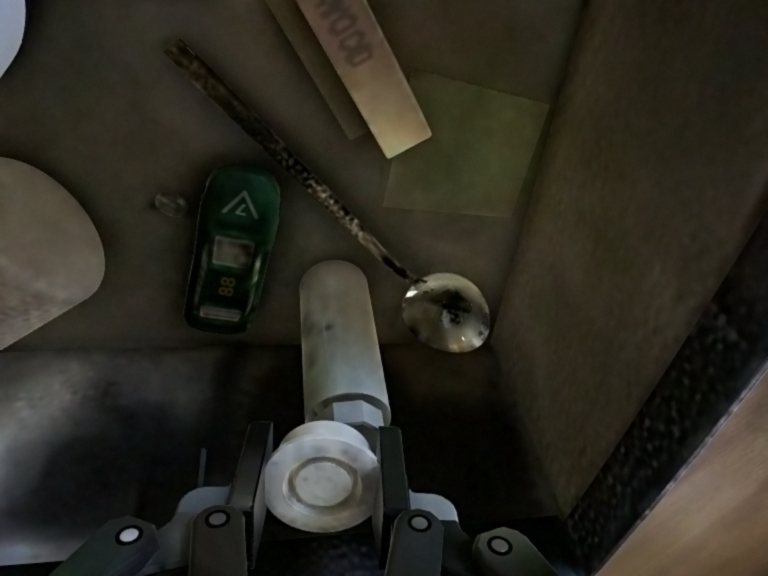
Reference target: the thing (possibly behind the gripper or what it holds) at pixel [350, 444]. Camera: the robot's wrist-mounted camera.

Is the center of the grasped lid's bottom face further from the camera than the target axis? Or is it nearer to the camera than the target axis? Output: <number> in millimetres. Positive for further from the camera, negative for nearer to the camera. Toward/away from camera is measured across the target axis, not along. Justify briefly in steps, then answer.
Leading end at [324, 458], target at [350, 444]
Gap along the axis ≈ 6.0 mm
Pushed straight on, it lands at [323, 441]
Its miss has a component of 6.0 px nearer to the camera
Scale that way ≈ 2.01 px/mm
Offset = 6.0 / 2.01 = 3.0 mm
=> -3.0
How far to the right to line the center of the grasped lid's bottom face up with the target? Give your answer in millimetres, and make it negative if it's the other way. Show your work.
Leading end at [324, 458], target at [350, 444]
Gap along the axis ≈ 6.0 mm
Pushed straight on, it lands at [323, 441]
Its miss has a component of 26.9 px to the left
Scale that way ≈ 3.24 px/mm
Offset = 26.9 / 3.24 = 8.3 mm
=> 8.3
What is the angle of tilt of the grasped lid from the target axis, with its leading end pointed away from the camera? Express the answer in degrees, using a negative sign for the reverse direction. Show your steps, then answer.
Leading end at [324, 458]
10 mm back along its center line: [323, 481]
If it were straight, that would be at [326, 487]
The difference has a component of 4.8 px nearer to the camera
At about 2.03 px/mm, that's 4.8 / 2.03 = 2.4 mm
Its rear end leans asin(2.4 / 10) = 14° that way, so its leading end points further from the camera
=> 14
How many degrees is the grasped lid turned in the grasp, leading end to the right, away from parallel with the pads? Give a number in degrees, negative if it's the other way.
0
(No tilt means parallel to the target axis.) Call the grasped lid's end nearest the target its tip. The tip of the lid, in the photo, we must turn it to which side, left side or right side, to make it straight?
left
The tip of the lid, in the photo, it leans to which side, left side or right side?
right
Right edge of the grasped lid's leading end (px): [371, 455]
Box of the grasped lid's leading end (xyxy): [277, 420, 371, 494]
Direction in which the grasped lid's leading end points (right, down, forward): [-0.04, -0.43, 0.90]
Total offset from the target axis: 8.8 mm
